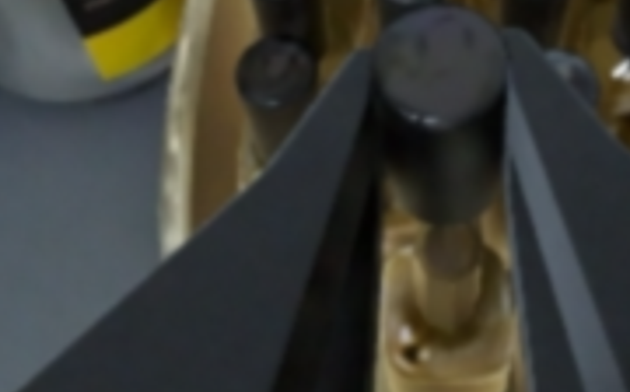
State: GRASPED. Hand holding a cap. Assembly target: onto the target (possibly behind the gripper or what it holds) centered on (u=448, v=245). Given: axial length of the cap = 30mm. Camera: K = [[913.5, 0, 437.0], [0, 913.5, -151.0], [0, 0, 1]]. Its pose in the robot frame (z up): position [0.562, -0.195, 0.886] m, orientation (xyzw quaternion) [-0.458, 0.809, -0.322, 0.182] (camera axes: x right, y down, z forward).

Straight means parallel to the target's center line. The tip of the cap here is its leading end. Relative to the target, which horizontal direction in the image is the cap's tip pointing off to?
Right
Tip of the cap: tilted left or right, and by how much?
Right by 2°
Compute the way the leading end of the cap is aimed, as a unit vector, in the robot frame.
[0.01, -0.04, -1.00]
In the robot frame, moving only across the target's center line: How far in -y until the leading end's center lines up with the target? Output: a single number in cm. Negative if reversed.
+0.28
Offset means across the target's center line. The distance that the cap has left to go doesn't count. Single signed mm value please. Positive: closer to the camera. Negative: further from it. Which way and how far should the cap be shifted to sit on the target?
-4.4
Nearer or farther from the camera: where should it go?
farther
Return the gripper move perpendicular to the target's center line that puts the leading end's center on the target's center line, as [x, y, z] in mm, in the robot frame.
[3.4, -2.8, 0.0]
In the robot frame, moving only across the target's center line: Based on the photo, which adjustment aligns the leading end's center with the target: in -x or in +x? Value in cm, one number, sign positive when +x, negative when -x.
+0.34
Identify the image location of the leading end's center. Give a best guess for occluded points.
(446, 169)
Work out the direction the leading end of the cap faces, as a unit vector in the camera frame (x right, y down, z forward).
[0.03, 0.67, 0.74]
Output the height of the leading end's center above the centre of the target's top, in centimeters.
3.93
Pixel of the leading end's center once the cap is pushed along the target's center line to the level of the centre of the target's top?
(444, 273)
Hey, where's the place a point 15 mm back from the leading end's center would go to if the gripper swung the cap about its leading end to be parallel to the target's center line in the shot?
(447, 115)
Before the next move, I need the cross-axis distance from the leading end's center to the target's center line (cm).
0.44
